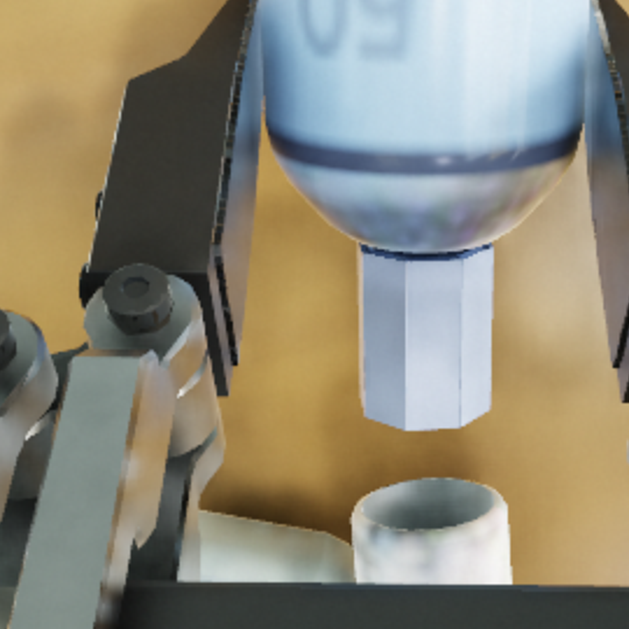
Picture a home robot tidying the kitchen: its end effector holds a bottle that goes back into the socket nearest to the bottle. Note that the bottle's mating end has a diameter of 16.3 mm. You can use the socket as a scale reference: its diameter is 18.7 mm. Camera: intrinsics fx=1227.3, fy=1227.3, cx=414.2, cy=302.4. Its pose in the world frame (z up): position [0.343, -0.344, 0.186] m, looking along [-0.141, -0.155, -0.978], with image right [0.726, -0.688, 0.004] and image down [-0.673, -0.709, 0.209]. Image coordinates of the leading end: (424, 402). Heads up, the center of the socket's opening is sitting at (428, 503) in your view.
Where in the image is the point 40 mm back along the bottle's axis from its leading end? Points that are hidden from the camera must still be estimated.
(424, 100)
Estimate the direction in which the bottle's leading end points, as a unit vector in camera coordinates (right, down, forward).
[0.00, 0.94, 0.33]
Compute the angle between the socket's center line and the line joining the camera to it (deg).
68°
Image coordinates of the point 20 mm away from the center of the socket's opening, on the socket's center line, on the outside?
(418, 368)
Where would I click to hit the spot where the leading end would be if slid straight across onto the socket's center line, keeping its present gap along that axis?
(419, 382)
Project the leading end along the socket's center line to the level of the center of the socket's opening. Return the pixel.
(433, 529)
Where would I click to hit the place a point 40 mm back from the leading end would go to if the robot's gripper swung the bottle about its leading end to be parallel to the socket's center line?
(402, 96)
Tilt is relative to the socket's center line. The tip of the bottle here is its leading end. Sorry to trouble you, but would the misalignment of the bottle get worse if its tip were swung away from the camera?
Yes
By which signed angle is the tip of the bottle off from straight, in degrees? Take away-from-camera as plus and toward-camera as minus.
+7°
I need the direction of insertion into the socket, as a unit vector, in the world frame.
[-0.64, -0.77, -0.01]
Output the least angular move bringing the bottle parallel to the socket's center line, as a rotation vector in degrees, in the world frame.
[-5, 4, 4]
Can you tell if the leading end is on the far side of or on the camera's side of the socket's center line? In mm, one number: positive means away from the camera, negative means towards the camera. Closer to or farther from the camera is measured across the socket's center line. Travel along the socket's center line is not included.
-10
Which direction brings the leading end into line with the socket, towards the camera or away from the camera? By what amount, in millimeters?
Away, 10 mm
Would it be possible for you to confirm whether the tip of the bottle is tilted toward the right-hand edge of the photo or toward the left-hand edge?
It is tilted toward the left-hand edge.
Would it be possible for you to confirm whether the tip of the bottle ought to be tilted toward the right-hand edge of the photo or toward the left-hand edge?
It ought to be tilted toward the right-hand edge.
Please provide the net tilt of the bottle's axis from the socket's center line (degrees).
8°
